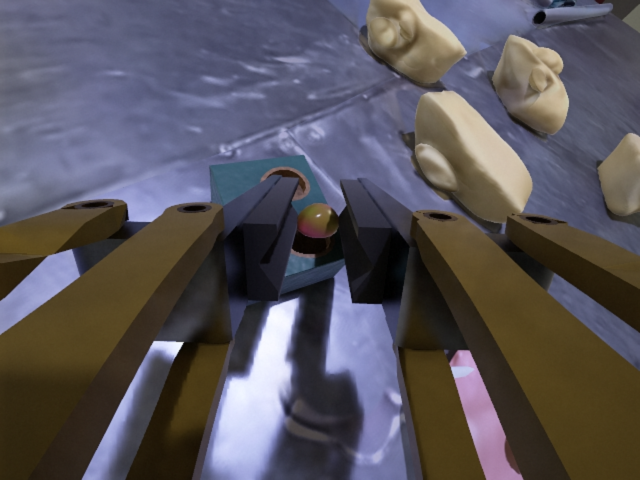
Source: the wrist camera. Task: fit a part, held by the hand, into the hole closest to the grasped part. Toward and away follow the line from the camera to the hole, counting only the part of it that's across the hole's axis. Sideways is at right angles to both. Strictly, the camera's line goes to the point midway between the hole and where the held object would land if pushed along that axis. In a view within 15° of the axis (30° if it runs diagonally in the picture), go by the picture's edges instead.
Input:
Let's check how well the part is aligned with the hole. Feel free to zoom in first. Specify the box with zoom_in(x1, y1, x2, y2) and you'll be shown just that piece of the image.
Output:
zoom_in(250, 180, 350, 280)
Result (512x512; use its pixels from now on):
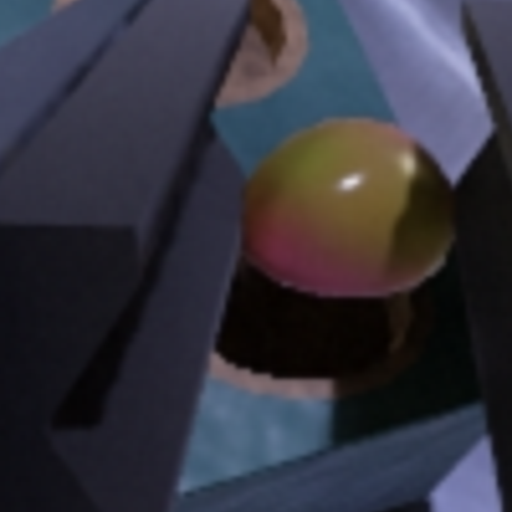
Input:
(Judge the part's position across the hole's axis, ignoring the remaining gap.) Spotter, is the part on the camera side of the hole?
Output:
No
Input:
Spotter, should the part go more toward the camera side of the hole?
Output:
Yes
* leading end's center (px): [340, 228]
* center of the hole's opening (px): [302, 298]
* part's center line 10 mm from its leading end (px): [372, 168]
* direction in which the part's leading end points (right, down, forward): [-0.28, 0.46, 0.84]
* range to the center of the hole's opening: 13.9 cm
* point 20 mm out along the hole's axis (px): [364, 187]
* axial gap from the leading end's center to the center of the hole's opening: 9.1 mm
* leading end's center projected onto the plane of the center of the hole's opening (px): [313, 275]
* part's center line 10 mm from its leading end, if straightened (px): [373, 169]
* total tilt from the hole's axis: 1 deg
